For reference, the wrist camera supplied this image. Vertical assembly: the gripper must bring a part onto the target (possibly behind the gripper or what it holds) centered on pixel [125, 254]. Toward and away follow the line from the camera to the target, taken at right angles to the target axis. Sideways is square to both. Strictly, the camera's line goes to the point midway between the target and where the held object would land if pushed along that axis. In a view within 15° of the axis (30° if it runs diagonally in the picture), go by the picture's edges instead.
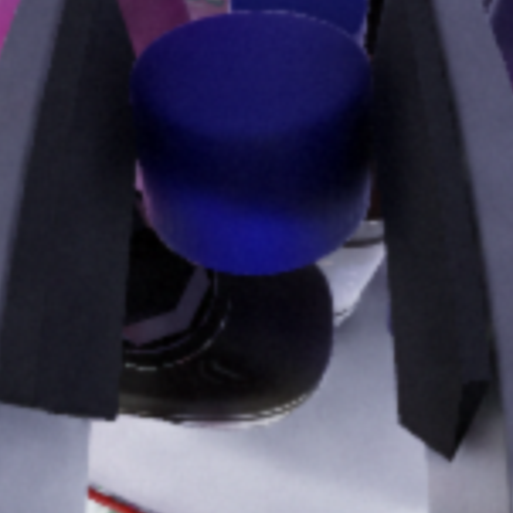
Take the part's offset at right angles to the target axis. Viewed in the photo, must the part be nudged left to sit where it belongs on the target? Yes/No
Yes
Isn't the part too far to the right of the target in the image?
Yes
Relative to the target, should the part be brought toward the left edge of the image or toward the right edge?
It should be brought toward the left edge.
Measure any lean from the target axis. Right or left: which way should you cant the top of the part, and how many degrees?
Left, 7 degrees
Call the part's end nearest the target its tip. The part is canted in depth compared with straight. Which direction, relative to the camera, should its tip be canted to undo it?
Away from the camera
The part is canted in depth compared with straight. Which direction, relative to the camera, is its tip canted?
Toward the camera
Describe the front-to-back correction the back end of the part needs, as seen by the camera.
Leaning toward the camera
